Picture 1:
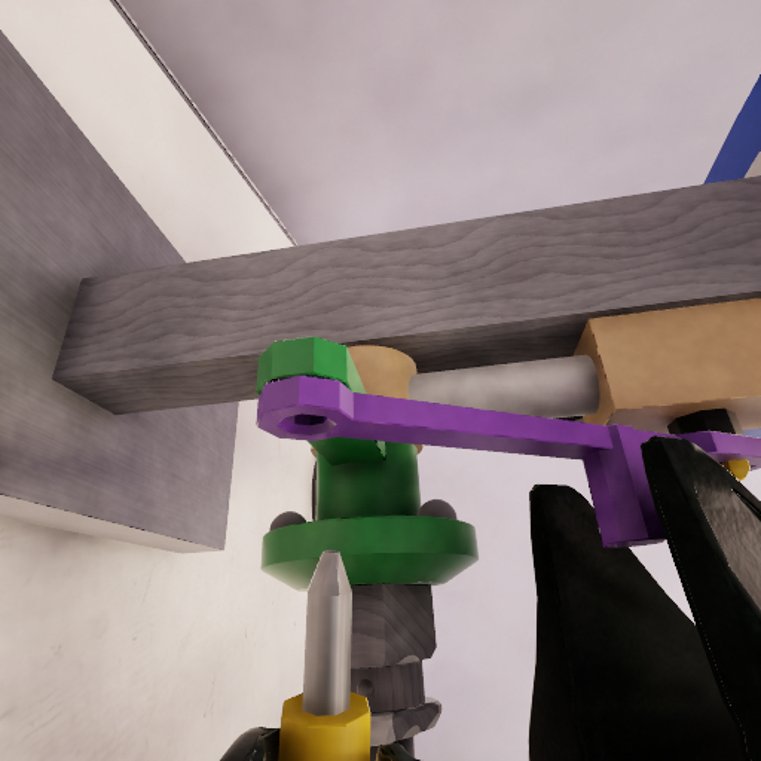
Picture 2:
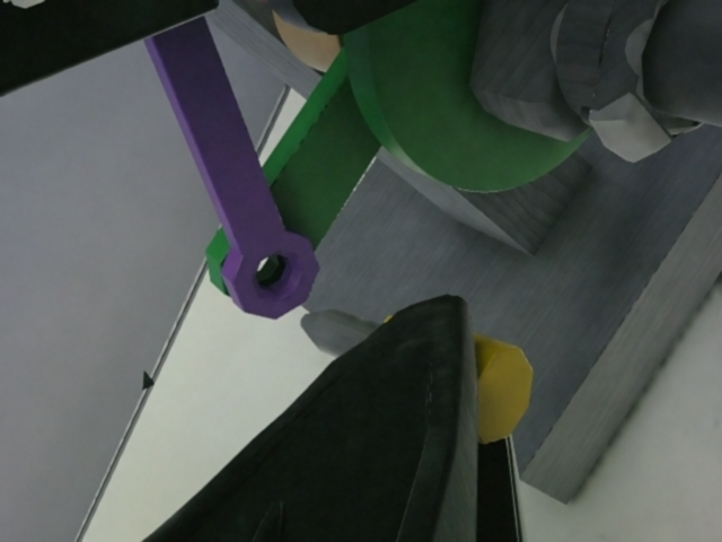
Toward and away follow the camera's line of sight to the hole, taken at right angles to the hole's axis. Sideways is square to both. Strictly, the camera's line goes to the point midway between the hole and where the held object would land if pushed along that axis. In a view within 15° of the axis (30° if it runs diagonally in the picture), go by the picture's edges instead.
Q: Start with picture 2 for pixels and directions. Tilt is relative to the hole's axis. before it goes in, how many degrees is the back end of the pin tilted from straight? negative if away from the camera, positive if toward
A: -4°
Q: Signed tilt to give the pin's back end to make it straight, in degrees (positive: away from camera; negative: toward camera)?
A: -4°
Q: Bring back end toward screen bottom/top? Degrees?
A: Toward screen bottom, 11°
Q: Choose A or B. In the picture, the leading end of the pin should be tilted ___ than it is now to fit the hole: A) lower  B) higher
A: B
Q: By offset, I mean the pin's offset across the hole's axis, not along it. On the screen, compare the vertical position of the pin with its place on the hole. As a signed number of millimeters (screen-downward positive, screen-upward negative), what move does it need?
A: -3.5 mm
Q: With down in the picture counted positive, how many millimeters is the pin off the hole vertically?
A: 3.5 mm
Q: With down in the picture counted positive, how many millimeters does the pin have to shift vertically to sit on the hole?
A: -3.5 mm
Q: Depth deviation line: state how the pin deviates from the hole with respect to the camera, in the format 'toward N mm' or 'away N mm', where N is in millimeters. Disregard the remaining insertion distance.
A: toward 5.4 mm
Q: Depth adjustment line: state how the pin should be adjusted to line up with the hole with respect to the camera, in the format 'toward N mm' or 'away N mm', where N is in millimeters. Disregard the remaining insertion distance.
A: away 5.4 mm
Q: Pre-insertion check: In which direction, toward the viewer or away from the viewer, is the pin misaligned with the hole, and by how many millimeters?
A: Toward the viewer, 5.4 mm
